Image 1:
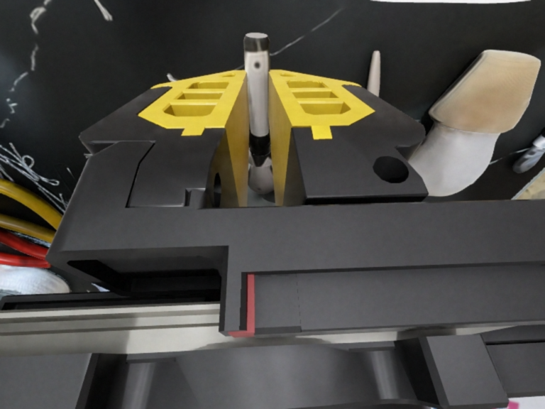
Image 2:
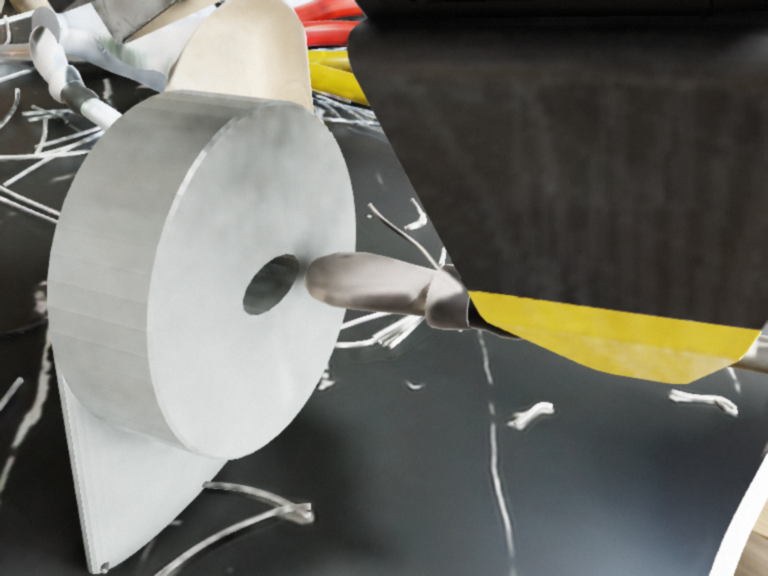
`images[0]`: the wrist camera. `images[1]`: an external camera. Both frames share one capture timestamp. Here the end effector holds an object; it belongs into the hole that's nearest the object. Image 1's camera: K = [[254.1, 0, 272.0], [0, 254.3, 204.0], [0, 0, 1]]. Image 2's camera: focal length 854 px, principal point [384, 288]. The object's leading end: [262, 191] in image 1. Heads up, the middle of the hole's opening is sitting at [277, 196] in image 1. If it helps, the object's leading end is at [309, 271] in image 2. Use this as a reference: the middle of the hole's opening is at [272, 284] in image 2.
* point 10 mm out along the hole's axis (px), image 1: [278, 186]
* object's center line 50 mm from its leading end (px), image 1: [260, 122]
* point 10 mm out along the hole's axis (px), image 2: [318, 294]
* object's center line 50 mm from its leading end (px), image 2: [564, 319]
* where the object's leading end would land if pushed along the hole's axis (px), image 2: [298, 269]
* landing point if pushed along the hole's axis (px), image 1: [262, 194]

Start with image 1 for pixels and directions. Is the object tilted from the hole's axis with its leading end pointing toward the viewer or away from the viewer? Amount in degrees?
away, 1°

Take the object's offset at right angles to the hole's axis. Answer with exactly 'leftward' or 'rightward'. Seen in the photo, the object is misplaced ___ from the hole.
leftward

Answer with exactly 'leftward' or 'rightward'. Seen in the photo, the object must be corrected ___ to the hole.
rightward

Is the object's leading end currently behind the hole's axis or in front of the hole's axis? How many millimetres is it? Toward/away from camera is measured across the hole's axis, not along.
behind, 2 mm

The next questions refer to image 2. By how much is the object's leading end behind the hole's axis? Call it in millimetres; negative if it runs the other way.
9

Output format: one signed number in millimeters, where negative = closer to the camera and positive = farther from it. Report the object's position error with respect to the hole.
9
